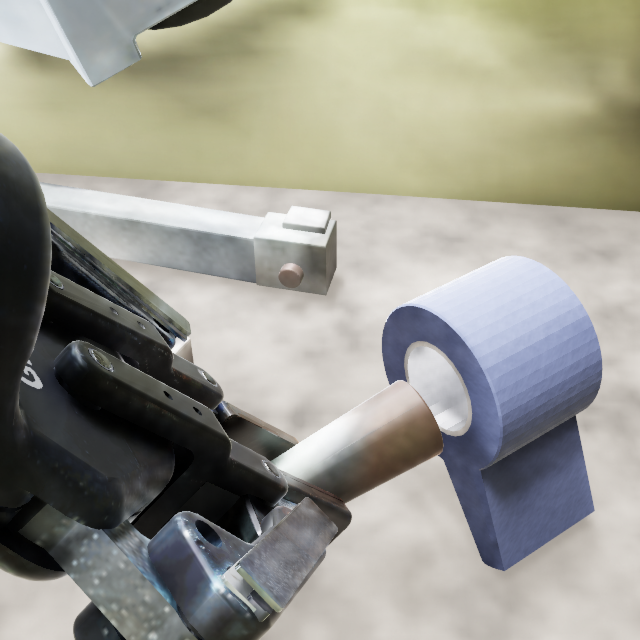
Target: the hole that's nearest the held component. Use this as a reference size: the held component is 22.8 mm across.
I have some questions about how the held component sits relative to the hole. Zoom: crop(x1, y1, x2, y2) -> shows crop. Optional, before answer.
crop(250, 260, 530, 540)
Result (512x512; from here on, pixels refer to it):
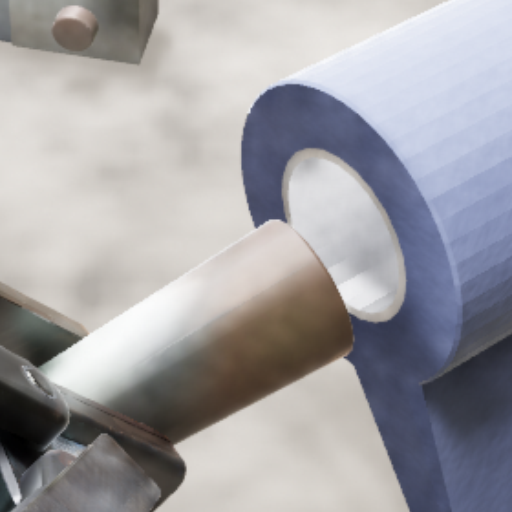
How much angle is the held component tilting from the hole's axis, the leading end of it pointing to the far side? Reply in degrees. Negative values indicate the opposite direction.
-12
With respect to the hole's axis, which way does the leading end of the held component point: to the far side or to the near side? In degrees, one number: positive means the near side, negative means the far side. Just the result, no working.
12
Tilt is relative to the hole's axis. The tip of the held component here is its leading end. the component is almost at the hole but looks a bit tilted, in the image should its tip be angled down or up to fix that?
its tip should be angled down.
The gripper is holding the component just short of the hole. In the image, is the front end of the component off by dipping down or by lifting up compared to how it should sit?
up
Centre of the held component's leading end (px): (311, 285)
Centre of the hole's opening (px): (341, 235)
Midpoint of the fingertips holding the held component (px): (91, 447)
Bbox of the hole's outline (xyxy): [288, 157, 399, 313]
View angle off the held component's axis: 73 degrees
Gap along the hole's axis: 8.4 mm
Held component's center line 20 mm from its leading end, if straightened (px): (203, 343)
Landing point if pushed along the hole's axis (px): (354, 262)
